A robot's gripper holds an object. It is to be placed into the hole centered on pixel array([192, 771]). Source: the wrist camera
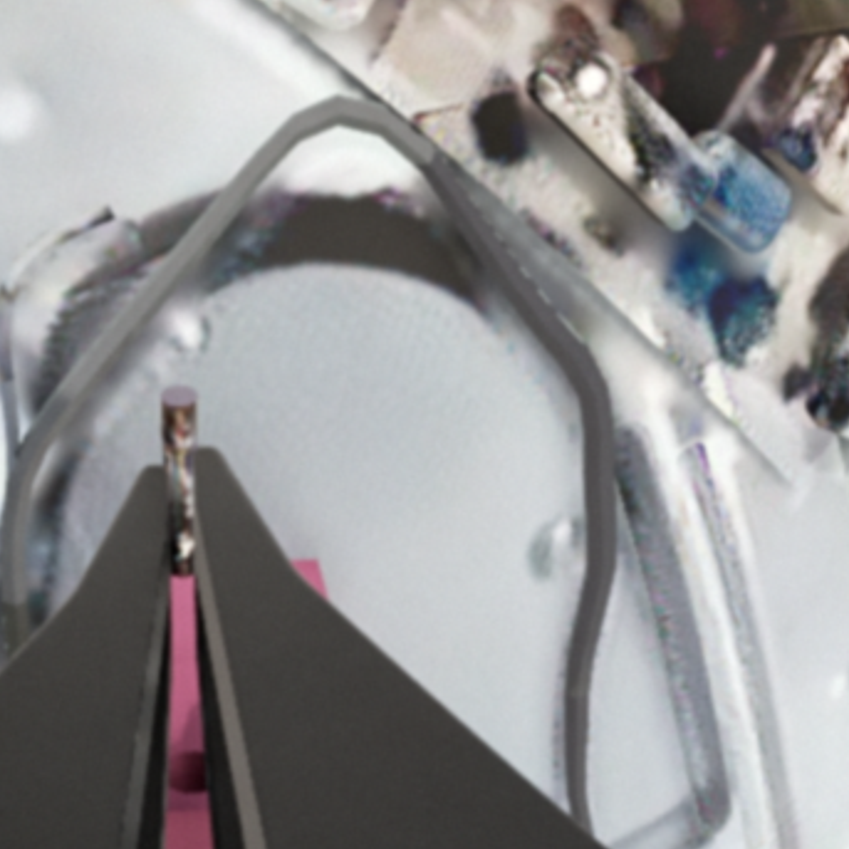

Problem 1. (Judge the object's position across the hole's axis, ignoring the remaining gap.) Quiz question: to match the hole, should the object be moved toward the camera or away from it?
Toward it

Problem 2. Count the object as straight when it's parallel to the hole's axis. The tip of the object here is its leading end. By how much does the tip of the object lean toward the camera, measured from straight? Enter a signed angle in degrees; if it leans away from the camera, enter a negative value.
-9.4°

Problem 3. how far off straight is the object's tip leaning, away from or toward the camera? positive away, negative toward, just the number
+9.4°

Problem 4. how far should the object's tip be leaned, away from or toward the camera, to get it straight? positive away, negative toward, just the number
-9.4°
